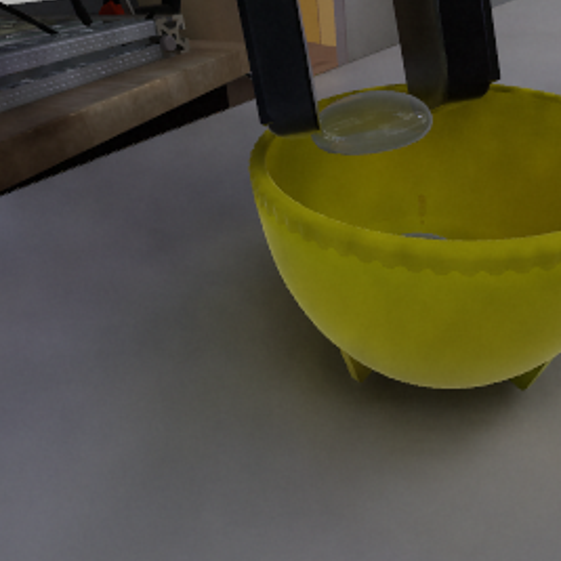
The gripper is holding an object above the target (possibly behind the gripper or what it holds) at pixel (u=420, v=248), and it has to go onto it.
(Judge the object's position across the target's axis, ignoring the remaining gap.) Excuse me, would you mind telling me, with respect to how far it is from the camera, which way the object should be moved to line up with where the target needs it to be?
Farther from the camera
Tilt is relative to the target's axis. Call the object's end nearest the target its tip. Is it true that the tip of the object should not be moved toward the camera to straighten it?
Yes
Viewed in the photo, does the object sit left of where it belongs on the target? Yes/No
Yes
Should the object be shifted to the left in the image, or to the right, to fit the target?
It should be shifted to the right.
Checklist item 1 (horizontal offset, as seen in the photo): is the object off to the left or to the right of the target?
Left
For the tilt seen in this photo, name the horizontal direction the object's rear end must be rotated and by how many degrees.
Right, 6°
